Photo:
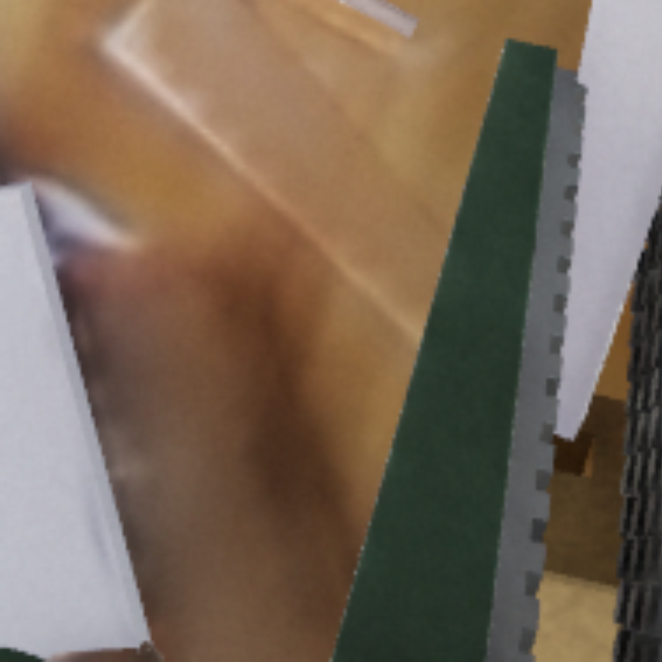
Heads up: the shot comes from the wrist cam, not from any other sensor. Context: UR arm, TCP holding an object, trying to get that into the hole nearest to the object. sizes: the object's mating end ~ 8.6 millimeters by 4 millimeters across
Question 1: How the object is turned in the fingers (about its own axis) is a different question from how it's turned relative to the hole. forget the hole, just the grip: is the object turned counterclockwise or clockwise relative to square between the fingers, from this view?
clockwise
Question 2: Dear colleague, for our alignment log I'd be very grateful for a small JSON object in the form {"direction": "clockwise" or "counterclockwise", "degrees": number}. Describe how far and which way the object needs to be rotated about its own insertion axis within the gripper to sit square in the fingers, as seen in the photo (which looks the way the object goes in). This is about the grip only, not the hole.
{"direction": "counterclockwise", "degrees": 14}
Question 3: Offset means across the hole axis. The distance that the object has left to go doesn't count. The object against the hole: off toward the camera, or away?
away
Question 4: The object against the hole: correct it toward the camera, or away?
toward the camera
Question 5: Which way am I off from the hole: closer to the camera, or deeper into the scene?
Deeper into the scene.
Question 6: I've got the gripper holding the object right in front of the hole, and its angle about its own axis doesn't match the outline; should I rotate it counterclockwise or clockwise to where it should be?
Rotate it 14° counterclockwise.
